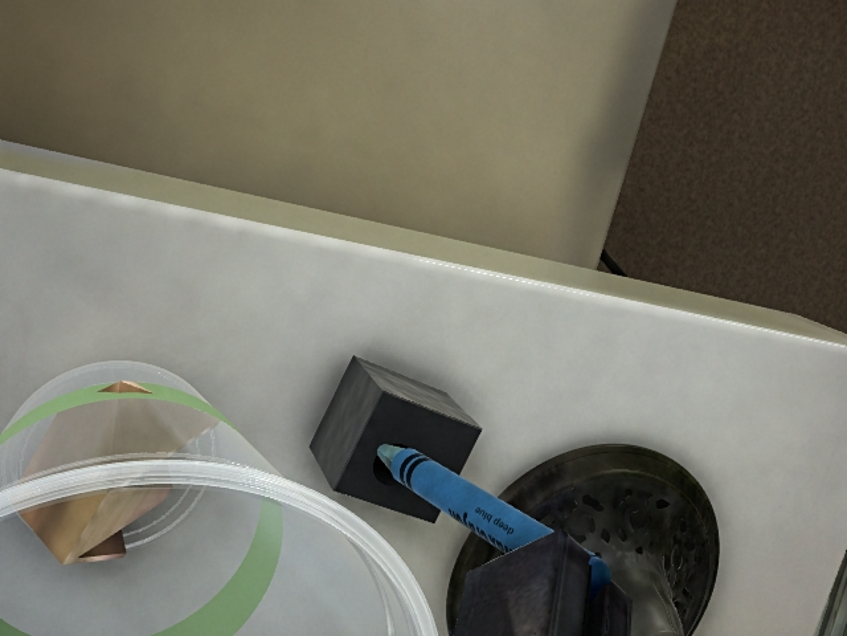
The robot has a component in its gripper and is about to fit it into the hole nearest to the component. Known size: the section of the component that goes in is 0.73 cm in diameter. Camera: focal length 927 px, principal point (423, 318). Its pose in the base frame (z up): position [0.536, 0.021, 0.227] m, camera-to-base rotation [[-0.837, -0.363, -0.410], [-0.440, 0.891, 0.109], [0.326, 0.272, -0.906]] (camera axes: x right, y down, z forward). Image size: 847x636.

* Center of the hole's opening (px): (394, 465)
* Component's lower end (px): (383, 450)
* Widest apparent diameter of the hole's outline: 45 px
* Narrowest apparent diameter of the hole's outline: 39 px
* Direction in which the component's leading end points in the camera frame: [-0.45, -0.13, 0.88]
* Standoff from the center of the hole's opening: 8 mm
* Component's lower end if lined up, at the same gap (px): (404, 478)
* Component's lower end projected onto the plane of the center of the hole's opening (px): (374, 438)
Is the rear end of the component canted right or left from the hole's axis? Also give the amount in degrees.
8.1° right
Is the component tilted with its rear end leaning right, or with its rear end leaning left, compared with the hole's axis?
Right
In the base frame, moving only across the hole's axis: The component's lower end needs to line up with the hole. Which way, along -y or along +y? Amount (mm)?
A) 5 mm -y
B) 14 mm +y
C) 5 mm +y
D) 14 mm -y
C
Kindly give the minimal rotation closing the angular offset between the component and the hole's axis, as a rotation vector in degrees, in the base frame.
[-10, 4, 0]
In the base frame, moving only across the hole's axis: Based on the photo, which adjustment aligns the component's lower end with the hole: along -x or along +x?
-x
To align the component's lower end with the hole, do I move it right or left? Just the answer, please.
Right
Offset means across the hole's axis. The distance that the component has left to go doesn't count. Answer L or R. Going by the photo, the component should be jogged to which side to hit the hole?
R
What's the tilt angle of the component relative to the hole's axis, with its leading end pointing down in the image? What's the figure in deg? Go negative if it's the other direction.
7.1
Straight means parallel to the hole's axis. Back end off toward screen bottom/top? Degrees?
Toward screen top, 7.1°
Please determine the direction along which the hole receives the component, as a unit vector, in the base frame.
[0.00, 0.00, -1.00]
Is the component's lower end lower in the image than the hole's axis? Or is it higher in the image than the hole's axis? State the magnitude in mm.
8 mm higher
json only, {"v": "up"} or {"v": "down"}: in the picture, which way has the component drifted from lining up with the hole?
{"v": "up"}
